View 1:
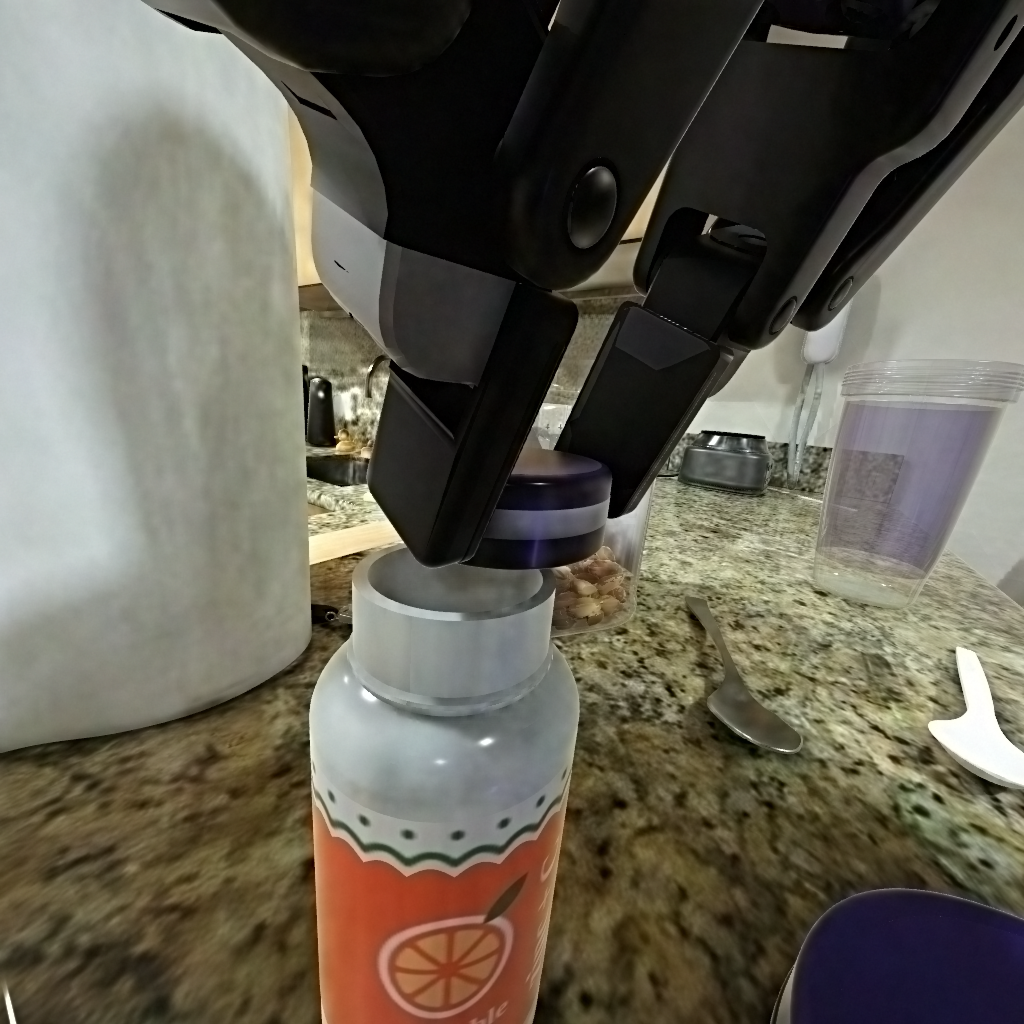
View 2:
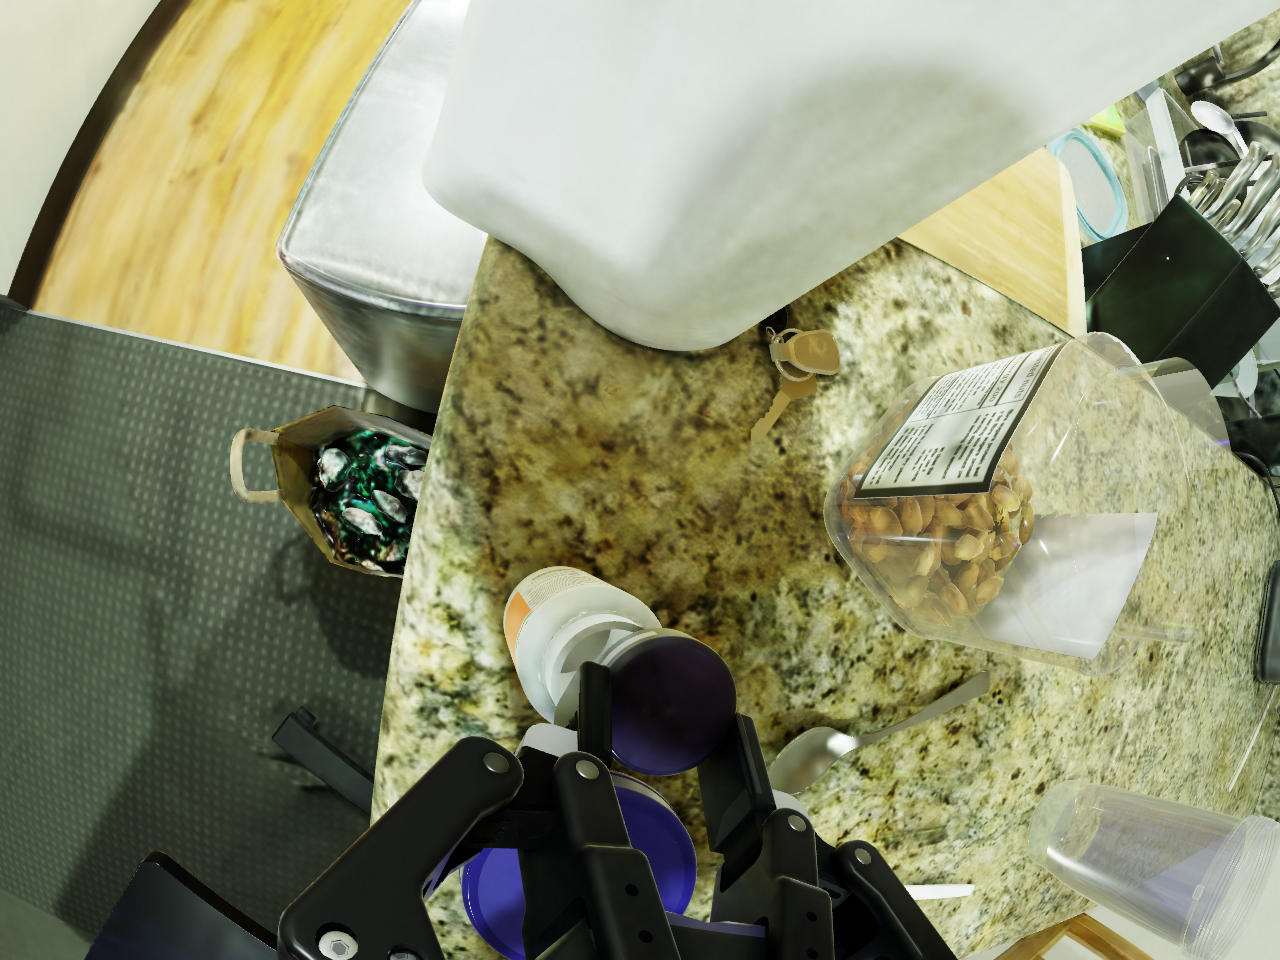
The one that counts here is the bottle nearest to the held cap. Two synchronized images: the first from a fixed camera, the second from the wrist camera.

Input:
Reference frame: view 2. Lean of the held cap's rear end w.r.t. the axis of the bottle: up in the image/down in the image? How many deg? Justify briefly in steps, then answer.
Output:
Leading end at (654, 695)
10 mm back along its center line: (664, 705)
If it were straight, that would be at (665, 705)
The difference has a component of 0.1 px up in the image
At about 3.46 px/mm, that's 0.1 / 3.46 = 0.0 mm
Its rear end leans asin(0.0 / 10) = 0° that way
Final answer: 0°
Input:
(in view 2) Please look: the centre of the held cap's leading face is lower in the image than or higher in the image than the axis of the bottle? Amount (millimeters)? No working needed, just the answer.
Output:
lower, 3.4 mm
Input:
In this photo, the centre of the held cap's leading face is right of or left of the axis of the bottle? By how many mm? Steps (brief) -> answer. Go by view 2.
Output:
Leading end at (654, 695), bottle at (612, 681)
Gap along the axis ≈ 5.7 mm
Pushed straight on, it lands at (648, 689)
Its miss has a component of 36.2 px right
Scale that way ≈ 3.34 px/mm
Offset = 36.2 / 3.34 = 10.8 mm
Final answer: right, 10.8 mm
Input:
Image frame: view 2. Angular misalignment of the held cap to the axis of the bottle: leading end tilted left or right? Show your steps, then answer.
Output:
Leading end at (654, 695)
10 mm back along its center line: (664, 705)
If it were straight, that would be at (665, 705)
The difference has a component of 1.0 px left
At about 3.54 px/mm, that's 1.0 / 3.54 = 0.3 mm
Its rear end leans asin(0.3 / 10) = 2° that way, so its leading end points right
Final answer: right
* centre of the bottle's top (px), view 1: (457, 570)
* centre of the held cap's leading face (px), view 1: (501, 530)
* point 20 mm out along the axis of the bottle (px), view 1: (463, 461)
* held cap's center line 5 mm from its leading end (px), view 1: (503, 506)
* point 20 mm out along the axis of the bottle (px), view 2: (630, 701)
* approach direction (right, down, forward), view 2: [-0.27, 0.05, 0.96]
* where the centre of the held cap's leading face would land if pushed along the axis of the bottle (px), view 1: (499, 557)
